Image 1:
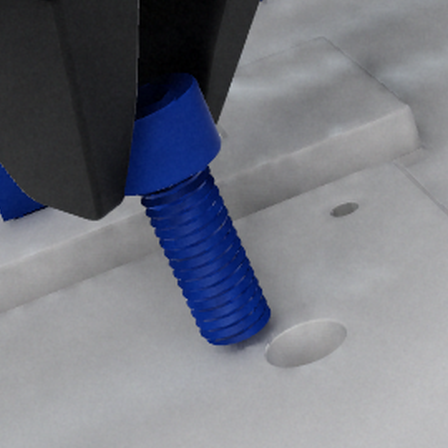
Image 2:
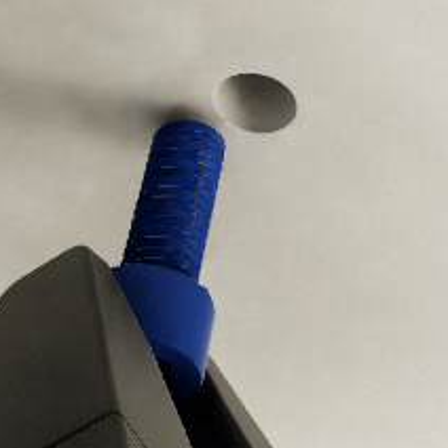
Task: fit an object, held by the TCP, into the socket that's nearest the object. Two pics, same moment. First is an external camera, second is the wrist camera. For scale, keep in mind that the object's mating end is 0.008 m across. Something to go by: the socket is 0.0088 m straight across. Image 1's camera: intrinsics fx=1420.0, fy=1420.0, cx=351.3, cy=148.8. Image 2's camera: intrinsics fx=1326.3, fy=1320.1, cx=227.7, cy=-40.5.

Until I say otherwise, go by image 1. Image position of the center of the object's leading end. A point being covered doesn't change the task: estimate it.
[236, 324]

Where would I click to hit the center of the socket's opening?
[305, 342]

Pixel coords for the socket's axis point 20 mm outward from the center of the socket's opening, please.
[246, 176]

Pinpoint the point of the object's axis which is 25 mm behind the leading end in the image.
[149, 126]

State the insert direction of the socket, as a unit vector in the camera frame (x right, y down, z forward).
[0.28, 0.89, 0.36]

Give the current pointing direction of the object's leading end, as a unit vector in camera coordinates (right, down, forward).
[0.33, 0.87, 0.38]

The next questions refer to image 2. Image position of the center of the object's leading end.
[189, 143]

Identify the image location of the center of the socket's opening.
[254, 104]

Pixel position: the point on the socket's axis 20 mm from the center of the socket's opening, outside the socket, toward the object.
[224, 250]

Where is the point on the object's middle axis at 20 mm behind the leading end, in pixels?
[153, 297]

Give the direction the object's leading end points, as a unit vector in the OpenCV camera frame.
[0.16, -0.67, 0.73]

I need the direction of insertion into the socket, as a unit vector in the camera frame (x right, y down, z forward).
[0.16, -0.62, 0.76]

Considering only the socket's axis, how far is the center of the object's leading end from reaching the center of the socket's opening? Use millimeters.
1.6 mm

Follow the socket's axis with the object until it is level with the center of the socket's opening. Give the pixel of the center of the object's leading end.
[192, 132]

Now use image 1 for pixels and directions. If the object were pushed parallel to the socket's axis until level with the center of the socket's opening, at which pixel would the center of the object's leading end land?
[241, 337]

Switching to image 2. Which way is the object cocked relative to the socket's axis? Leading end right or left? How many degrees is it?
Left, 1°

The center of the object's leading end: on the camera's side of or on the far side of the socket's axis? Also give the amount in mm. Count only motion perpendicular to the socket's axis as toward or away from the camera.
Far side, 6.7 mm

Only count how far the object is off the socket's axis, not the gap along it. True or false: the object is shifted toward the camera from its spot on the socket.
False

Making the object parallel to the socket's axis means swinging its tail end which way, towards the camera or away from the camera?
Towards

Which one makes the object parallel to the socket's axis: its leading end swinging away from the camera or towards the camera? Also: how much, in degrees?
Away, 3°
